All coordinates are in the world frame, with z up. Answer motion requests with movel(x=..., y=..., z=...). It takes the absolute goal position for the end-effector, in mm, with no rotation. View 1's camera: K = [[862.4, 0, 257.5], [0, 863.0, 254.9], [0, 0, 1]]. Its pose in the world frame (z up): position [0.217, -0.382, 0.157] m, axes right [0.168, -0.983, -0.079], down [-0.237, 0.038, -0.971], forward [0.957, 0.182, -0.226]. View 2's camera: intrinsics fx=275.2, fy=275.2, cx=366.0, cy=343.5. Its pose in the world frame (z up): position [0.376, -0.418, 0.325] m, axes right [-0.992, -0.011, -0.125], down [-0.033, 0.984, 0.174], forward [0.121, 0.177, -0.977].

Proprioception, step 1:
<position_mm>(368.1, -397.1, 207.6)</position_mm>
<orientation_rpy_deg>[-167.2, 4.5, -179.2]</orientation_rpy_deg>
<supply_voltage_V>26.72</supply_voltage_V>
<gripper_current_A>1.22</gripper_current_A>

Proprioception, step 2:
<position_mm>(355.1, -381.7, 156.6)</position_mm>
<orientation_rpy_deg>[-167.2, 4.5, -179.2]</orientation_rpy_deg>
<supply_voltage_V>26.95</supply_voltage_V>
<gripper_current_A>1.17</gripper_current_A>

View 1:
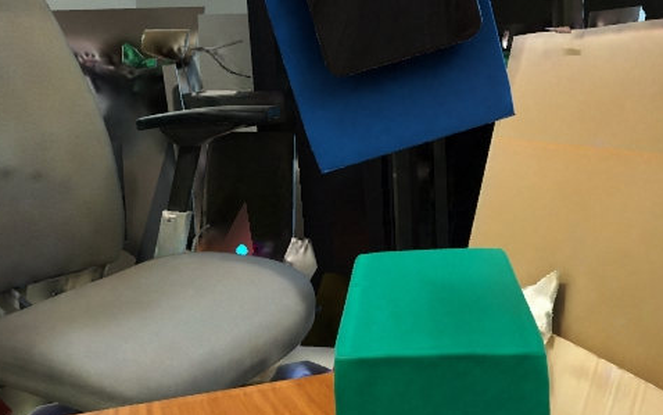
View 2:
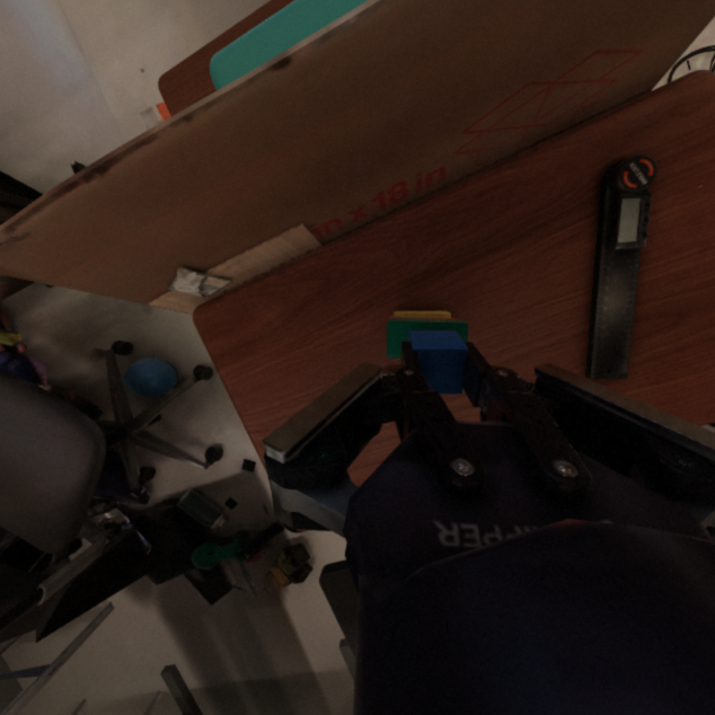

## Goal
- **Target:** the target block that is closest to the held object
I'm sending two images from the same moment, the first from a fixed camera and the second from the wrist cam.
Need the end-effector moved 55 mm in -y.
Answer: movel(x=355.1, y=-436.7, z=156.6)
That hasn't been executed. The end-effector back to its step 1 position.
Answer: movel(x=368.1, y=-397.1, z=207.6)
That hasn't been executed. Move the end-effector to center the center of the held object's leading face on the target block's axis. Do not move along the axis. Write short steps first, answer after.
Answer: Now at (355.1, -381.7, 156.6)
Move by (0.3, -2.1, 0.0)
x: 355.1 + 0.3 = 355.4
y: -381.7 - 2.1 = -383.8
z: 156.6 + 0.0 = 156.6
So: movel(x=355.4, y=-383.8, z=156.6)
